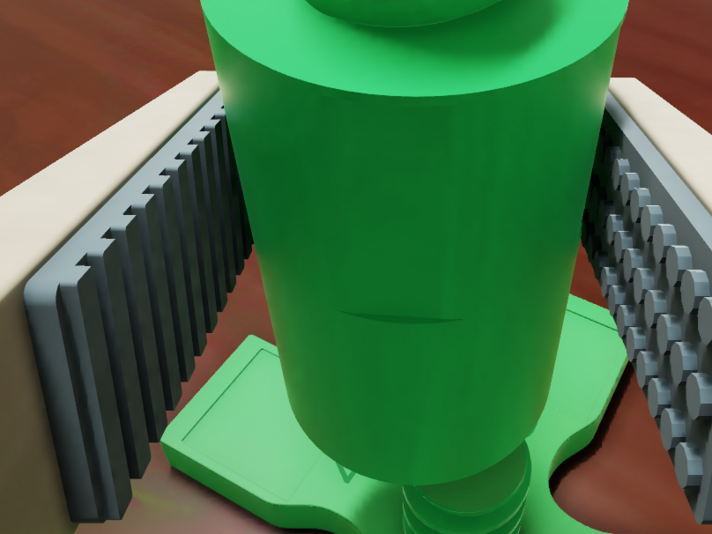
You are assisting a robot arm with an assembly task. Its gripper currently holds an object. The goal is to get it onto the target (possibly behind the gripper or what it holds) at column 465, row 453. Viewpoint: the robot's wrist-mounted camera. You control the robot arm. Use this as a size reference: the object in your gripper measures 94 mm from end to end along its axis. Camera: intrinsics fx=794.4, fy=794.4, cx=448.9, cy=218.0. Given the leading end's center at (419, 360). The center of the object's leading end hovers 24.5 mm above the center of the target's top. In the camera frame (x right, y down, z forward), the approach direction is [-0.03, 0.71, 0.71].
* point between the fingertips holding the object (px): (418, 154)
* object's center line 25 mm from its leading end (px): (418, 254)
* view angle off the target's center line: 29°
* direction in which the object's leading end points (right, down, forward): [-0.02, 0.71, 0.71]
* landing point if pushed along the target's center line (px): (418, 438)
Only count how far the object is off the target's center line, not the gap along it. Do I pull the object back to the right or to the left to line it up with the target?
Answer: right
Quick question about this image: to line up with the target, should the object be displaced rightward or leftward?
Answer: It should be displaced rightward.
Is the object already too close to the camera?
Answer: No
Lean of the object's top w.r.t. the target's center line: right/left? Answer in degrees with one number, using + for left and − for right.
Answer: 0
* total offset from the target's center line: 8.9 mm
